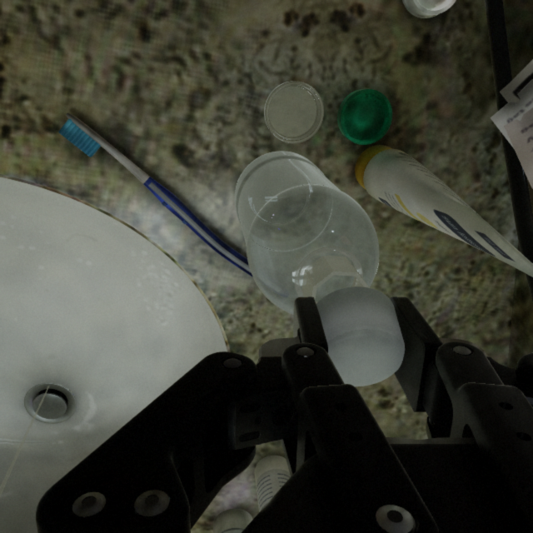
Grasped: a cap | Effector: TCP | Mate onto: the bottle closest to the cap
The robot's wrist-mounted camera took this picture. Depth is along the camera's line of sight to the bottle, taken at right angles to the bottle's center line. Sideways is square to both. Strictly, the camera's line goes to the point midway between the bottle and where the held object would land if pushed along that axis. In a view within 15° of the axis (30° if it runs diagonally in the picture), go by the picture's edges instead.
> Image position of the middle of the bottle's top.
x=340, y=299
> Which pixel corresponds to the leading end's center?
x=351, y=317
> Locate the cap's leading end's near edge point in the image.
x=334, y=290
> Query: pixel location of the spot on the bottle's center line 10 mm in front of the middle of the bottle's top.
x=347, y=312
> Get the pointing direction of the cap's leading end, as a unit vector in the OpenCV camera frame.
[-0.02, -0.64, 0.77]
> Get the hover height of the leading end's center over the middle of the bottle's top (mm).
15 mm
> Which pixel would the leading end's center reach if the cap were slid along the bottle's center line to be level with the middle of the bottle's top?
x=341, y=298
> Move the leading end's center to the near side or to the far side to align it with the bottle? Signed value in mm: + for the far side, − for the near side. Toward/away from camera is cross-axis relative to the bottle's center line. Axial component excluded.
0
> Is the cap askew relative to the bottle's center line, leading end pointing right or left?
right
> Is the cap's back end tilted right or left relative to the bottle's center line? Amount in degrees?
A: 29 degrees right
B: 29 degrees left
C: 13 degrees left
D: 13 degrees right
C
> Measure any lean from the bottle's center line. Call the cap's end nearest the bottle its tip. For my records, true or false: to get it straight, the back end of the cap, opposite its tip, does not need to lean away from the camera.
True
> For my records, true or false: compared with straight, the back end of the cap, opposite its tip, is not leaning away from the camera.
False
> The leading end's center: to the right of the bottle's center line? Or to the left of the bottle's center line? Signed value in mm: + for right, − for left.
0
